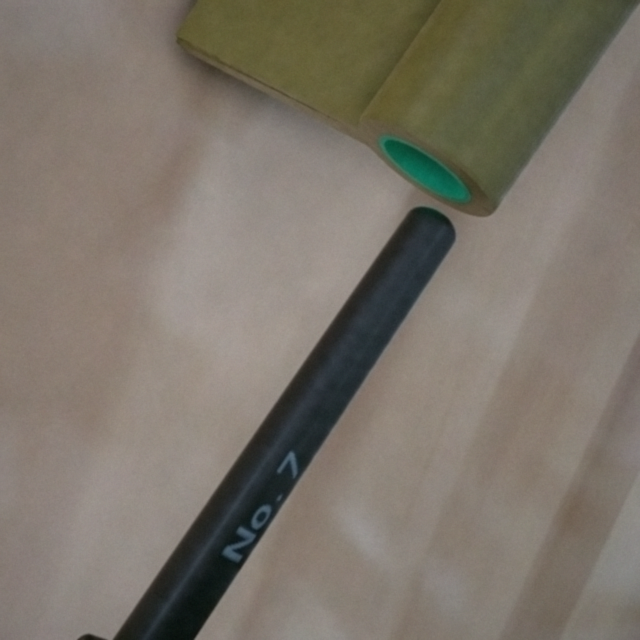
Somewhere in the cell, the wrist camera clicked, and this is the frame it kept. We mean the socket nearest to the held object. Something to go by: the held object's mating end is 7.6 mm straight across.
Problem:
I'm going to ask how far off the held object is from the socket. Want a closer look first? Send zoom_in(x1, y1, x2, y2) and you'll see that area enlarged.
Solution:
zoom_in(260, 130, 600, 470)
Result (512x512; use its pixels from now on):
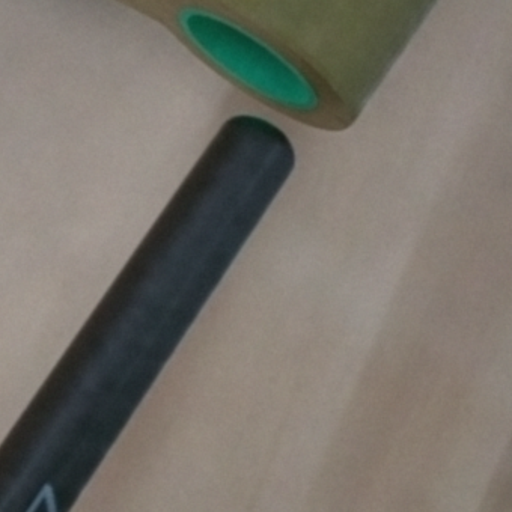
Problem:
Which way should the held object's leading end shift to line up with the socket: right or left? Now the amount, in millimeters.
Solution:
left, 4.8 mm
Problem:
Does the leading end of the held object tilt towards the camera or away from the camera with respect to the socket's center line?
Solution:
away
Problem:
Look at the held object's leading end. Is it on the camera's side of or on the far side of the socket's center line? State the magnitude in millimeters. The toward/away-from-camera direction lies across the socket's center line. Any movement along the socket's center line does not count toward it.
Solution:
far side, 1.3 mm
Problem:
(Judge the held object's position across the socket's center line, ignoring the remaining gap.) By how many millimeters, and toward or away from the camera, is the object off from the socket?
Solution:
1.3 mm away from the camera.
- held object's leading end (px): (270, 127)
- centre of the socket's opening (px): (247, 60)
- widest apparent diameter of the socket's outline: 145 px
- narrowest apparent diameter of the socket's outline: 38 px
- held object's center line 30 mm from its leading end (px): (69, 426)
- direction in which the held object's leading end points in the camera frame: [0.56, -0.82, 0.14]
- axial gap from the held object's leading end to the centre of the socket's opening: 3.2 mm
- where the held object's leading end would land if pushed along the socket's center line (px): (292, 96)
